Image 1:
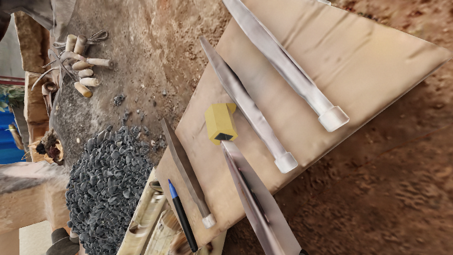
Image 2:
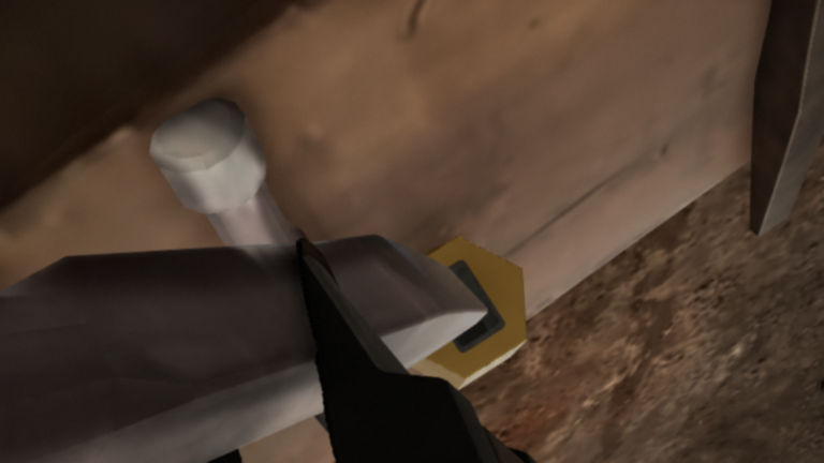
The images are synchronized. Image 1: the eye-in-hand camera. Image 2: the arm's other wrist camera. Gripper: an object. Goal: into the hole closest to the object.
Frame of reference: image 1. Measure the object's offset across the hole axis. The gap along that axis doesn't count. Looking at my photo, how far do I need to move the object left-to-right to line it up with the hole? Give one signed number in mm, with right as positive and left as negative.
-1.2 mm
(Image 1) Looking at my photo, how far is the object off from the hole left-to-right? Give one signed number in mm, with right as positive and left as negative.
+1.2 mm
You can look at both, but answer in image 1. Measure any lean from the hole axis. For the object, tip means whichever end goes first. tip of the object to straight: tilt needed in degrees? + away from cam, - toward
-15°
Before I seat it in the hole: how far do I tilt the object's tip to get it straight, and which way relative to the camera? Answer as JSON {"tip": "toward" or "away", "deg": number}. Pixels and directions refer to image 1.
{"tip": "toward", "deg": 15}
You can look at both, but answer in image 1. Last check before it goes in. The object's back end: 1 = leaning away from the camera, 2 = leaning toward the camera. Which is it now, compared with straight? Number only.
2
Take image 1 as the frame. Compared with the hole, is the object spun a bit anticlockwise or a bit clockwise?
anticlockwise
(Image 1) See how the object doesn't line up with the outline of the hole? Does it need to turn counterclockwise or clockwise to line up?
clockwise
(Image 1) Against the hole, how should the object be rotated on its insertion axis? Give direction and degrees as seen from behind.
Clockwise 11°
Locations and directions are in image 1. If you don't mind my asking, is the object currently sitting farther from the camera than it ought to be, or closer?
farther
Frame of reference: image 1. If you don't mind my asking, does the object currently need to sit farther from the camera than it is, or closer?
closer
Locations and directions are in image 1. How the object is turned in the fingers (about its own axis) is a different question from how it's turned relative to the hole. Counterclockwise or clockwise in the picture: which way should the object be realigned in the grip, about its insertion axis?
clockwise
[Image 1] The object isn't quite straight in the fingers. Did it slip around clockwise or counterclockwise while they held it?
It slipped around counterclockwise, 10 degrees.
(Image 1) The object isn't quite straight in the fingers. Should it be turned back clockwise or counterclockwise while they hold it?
It should be turned back clockwise, 10 degrees.
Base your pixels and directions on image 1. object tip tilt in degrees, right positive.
-10
